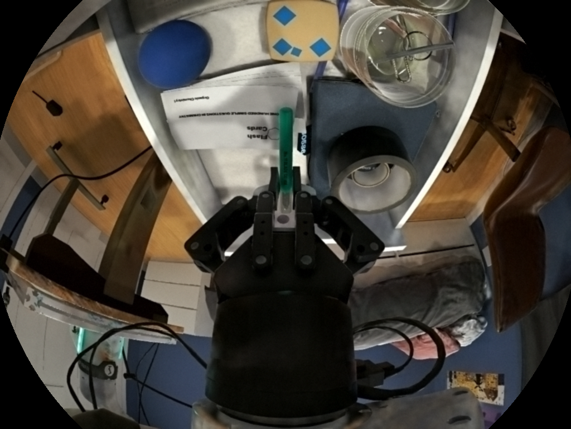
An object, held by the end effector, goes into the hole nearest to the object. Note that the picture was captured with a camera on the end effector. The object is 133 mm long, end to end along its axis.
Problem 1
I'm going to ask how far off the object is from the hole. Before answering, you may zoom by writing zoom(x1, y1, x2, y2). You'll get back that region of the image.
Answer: zoom(240, 170, 340, 270)
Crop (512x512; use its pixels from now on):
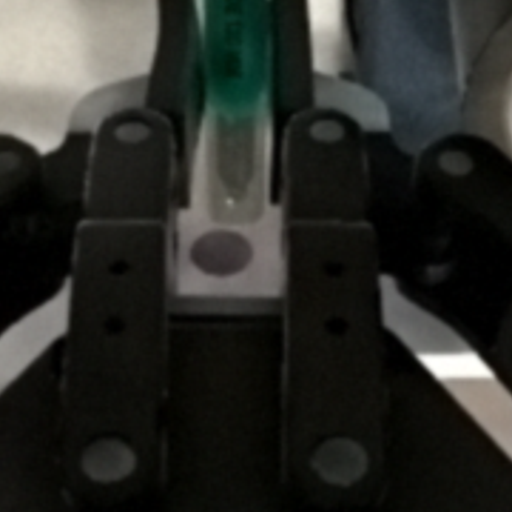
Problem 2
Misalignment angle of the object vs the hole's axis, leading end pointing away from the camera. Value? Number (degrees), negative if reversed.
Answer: 1.1
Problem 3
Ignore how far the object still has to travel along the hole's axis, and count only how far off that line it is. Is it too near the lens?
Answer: Yes
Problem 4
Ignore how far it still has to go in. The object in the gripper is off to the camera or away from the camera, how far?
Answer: To the camera, 3 mm.
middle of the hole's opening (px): (221, 252)
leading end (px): (235, 220)
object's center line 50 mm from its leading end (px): (236, 77)
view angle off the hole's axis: 33.0°
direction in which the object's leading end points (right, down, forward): [0.00, 0.55, 0.84]
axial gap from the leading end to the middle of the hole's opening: 19 mm
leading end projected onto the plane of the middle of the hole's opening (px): (236, 264)
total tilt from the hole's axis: 1.2°
